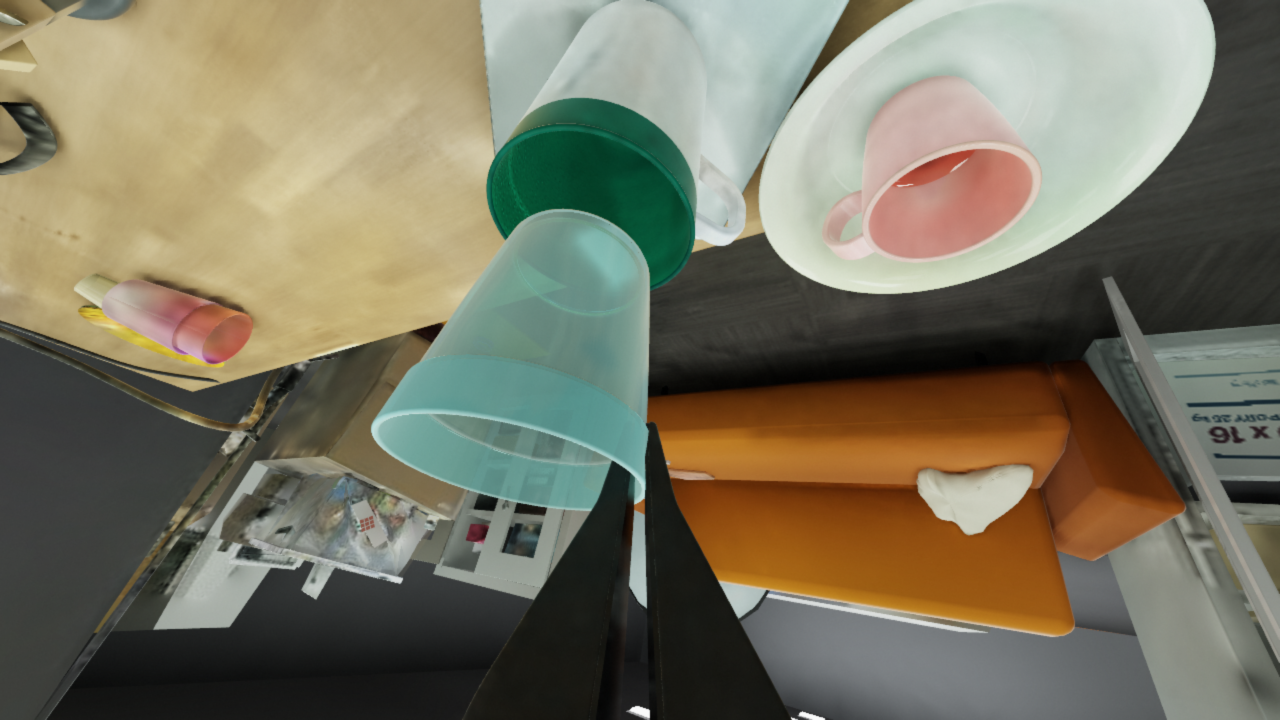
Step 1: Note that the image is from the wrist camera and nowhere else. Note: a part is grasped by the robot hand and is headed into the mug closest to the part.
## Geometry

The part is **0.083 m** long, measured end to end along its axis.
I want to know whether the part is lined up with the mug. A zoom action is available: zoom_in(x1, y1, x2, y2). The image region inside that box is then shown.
zoom_in(190, 0, 840, 650)
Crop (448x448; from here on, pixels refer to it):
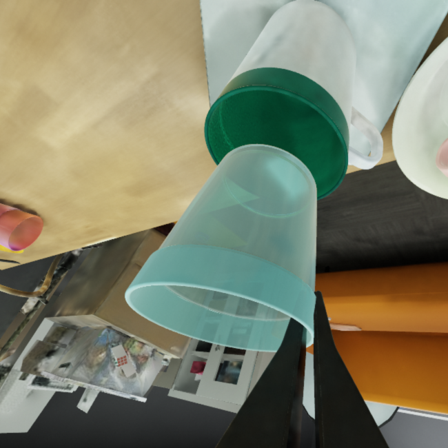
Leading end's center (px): (269, 184)
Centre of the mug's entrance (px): (276, 158)
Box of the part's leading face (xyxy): [220, 142, 316, 216]
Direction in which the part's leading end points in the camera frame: [0.14, -0.82, 0.55]
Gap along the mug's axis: 3.2 mm
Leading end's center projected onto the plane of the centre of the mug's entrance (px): (270, 180)
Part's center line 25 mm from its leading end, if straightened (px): (257, 219)

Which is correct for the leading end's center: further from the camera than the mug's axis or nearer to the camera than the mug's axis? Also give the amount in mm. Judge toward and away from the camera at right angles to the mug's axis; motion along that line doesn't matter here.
18.0 mm further

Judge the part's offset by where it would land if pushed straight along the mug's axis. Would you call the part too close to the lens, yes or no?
No

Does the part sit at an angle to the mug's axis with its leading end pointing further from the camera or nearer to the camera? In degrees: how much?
4° further

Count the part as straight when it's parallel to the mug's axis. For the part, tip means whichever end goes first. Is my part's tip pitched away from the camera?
Yes.
